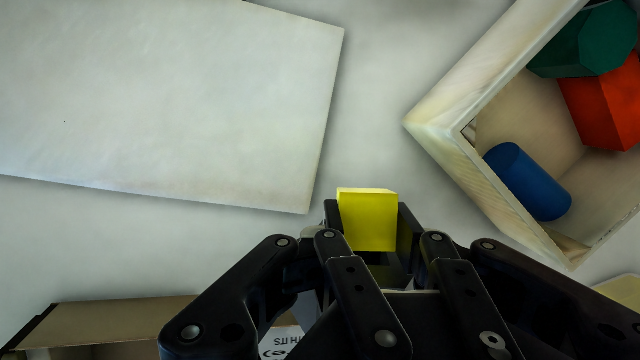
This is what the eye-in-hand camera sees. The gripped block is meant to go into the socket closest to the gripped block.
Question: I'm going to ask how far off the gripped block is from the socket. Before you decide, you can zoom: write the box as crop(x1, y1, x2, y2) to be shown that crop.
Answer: crop(260, 130, 430, 300)
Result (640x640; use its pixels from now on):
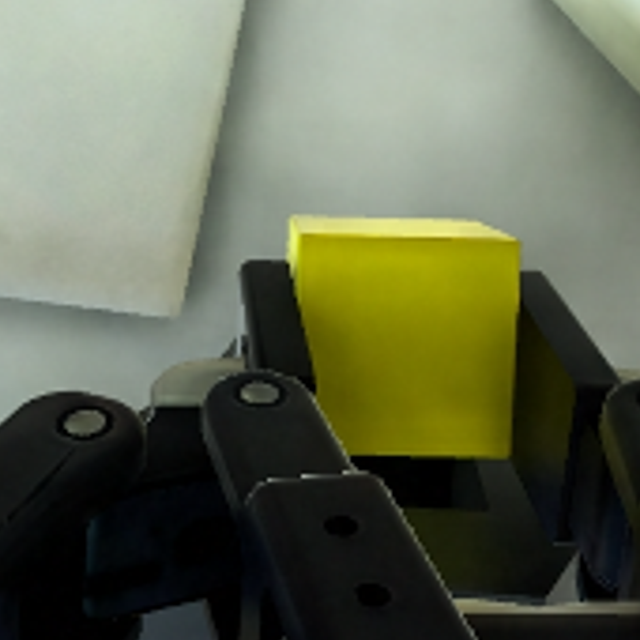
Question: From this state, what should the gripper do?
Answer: Tilt the gripped block's back end 3° to the right and 12° nearer to the camera, pivoting on its leading end. Roll it 2° clockwise, as seen from its back end. Move the gripped block 3.2 mm to the left and 6.1 mm further from the camera. Then push it straight in.
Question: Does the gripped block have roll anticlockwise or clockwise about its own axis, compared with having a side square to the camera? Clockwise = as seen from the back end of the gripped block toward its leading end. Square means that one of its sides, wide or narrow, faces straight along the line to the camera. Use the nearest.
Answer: anticlockwise
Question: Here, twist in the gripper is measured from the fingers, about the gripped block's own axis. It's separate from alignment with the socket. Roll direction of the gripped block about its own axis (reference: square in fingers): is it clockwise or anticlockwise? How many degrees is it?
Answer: clockwise, 4°
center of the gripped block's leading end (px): x=388, y=428
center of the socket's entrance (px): x=364, y=447
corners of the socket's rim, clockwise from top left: x=258, y=392, x=459, y=406, x=493, y=514, x=251, y=497
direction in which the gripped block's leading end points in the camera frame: [-0.03, 1.00, 0.06]
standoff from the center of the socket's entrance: 6.7 mm
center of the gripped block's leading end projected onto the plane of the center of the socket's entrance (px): x=384, y=469
